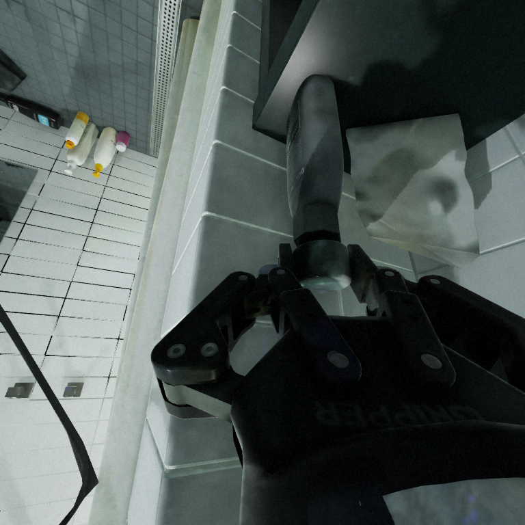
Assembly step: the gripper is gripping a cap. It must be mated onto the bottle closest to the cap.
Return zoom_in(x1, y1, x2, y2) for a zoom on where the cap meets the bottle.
zoom_in(270, 200, 380, 310)
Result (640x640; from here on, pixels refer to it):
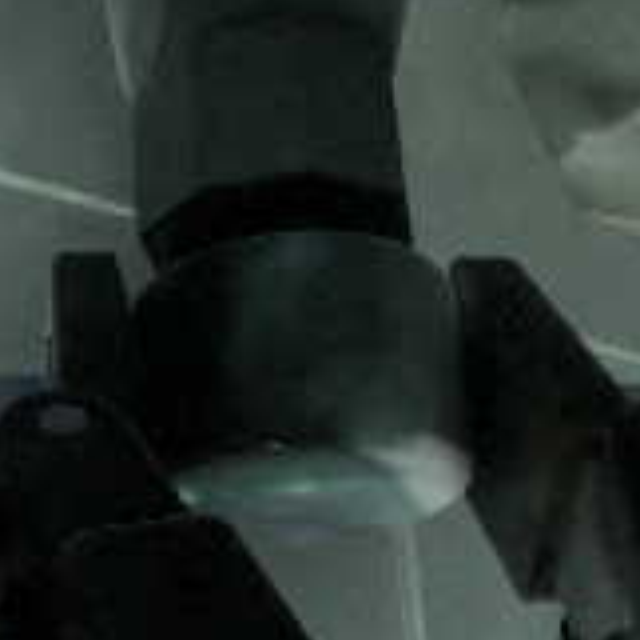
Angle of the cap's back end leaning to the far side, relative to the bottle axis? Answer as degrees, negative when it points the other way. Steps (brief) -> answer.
If it were straight, the cap would be seen about 64° from end-on
It's seen about 65° from end-on
Its back end leans 65 - 64 = 1° to the far side, so its leading end points to the near side
=> 1
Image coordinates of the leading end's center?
(284, 300)
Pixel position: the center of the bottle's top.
(277, 243)
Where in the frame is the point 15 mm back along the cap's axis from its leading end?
(295, 426)
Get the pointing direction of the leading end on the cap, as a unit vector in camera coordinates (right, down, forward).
[0.02, -0.92, 0.39]
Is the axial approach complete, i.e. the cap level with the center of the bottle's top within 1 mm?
No
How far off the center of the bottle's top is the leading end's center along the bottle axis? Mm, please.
6.6 mm
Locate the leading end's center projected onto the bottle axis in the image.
(282, 294)
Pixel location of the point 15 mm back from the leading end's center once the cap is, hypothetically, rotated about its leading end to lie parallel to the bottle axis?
(295, 425)
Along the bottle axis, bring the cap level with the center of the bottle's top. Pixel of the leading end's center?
(280, 249)
